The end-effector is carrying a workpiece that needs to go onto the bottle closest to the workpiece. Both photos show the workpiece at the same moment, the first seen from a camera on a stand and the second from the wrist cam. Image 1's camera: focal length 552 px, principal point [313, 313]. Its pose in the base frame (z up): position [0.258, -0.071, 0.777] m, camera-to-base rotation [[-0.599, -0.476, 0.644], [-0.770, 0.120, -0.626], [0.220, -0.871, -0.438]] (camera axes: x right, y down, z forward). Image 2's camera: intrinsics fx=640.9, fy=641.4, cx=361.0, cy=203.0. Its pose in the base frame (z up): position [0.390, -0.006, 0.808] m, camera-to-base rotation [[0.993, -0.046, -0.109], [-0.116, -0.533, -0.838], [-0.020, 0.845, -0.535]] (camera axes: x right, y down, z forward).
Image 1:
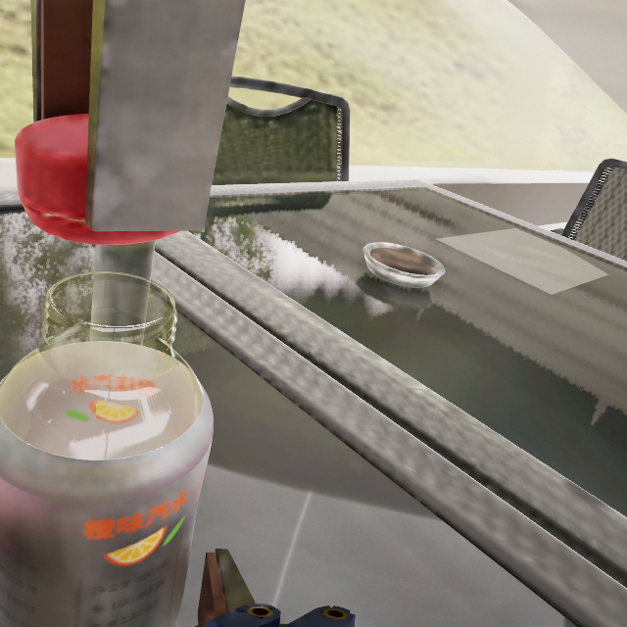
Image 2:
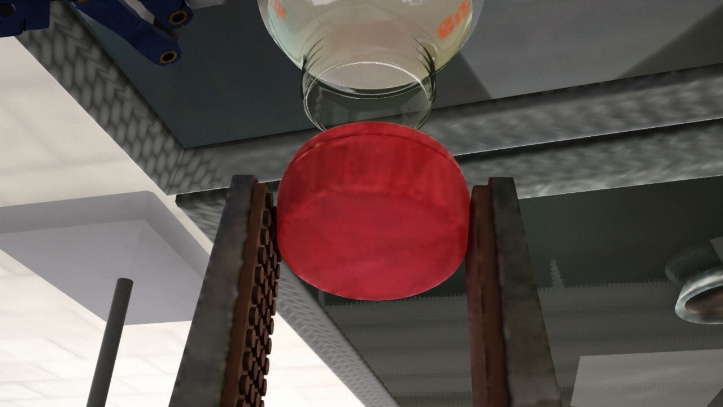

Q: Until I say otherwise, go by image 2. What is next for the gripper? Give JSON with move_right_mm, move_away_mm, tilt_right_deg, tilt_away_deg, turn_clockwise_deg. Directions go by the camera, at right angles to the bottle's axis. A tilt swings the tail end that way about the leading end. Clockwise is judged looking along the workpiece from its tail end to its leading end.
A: {"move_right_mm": -1.6, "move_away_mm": -0.2, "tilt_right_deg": 1, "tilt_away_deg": 9, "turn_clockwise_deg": 0}
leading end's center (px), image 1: [118, 211]
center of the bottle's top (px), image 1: [113, 297]
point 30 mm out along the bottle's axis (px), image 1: [121, 177]
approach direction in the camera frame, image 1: [-0.22, 0.87, 0.44]
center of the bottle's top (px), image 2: [368, 106]
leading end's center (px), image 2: [374, 184]
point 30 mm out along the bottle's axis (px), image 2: [365, 217]
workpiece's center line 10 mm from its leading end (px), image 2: [372, 220]
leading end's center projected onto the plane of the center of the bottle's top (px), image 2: [374, 106]
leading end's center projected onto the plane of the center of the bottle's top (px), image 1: [112, 294]

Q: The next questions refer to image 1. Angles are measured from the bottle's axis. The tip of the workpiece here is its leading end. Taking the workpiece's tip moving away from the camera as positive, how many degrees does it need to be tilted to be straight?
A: -3.7°

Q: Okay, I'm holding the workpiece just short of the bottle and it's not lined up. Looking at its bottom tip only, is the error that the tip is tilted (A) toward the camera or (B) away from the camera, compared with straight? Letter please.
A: B
